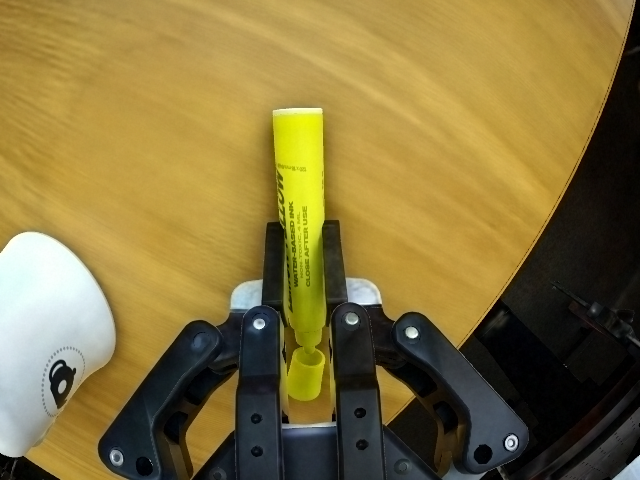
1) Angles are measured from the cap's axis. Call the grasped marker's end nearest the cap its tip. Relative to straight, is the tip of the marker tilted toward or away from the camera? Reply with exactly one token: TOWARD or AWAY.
AWAY

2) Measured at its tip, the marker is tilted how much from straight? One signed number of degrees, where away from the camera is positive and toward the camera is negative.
+2°

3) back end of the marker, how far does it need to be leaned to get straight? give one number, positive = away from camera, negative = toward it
+2°

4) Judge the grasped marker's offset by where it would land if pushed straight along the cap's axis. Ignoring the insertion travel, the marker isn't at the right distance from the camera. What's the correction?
Bring it closer to the camera.

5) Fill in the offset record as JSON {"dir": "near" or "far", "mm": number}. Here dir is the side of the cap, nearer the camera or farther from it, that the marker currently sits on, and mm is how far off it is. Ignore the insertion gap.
{"dir": "far", "mm": 1.8}

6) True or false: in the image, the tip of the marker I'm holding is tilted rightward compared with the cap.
True
